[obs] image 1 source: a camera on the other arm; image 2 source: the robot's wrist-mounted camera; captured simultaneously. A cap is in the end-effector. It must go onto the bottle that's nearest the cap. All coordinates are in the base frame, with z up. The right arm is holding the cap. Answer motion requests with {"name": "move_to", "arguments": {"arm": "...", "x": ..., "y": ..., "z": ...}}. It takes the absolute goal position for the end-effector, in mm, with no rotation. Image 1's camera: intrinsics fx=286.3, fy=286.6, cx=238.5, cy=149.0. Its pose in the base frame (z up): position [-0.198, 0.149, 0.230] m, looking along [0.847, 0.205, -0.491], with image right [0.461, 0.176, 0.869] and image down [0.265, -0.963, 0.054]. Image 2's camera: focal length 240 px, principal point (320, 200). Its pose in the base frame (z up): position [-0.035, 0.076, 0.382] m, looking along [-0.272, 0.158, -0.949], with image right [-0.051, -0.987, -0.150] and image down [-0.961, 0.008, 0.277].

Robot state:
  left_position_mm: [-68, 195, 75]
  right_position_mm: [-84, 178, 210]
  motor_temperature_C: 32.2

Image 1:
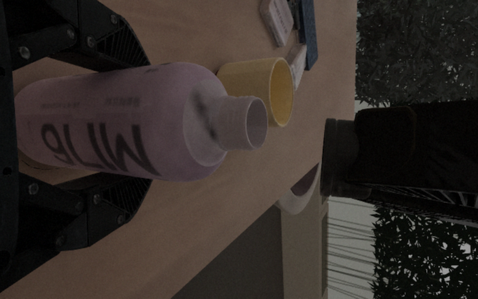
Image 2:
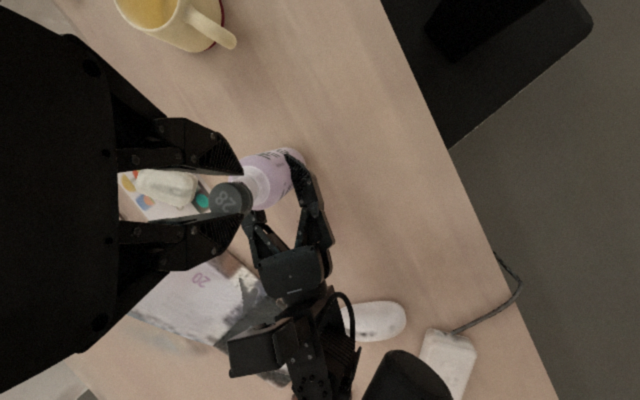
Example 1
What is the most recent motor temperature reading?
32.2 C

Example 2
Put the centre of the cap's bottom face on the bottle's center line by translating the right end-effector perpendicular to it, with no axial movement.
{"name": "move_to", "arguments": {"arm": "right", "x": -84, "y": 191, "z": 210}}

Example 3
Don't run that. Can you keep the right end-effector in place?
{"name": "move_to", "arguments": {"arm": "right", "x": -84, "y": 178, "z": 210}}
